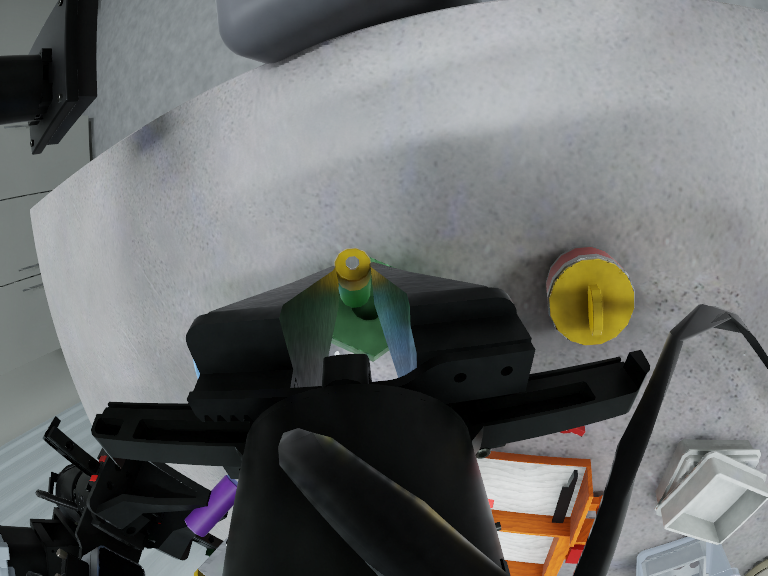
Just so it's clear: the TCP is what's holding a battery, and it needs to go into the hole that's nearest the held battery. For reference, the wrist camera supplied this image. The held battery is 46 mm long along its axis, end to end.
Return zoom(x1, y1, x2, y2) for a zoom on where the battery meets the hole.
zoom(320, 230, 420, 330)
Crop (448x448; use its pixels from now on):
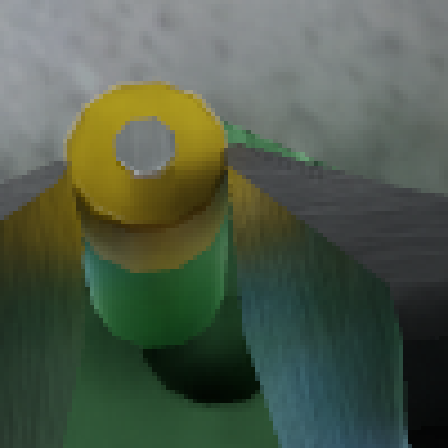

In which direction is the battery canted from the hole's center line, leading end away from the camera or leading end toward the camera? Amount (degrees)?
1° toward

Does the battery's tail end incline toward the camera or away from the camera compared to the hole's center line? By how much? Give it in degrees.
1° away

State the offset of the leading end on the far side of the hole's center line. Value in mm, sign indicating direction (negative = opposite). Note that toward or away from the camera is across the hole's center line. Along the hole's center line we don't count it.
5.1

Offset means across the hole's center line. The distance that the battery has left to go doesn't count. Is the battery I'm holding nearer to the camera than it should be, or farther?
It's farther than it should be.

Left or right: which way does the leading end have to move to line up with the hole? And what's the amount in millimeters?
7.3 mm right
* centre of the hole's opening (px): [216, 328]
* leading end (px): [157, 286]
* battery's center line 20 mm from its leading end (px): [152, 232]
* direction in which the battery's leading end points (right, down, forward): [-0.05, 0.32, 0.95]
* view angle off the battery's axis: 18°
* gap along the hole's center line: 2.1 mm
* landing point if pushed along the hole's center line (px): [158, 291]
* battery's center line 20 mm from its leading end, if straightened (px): [153, 234]
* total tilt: 1°
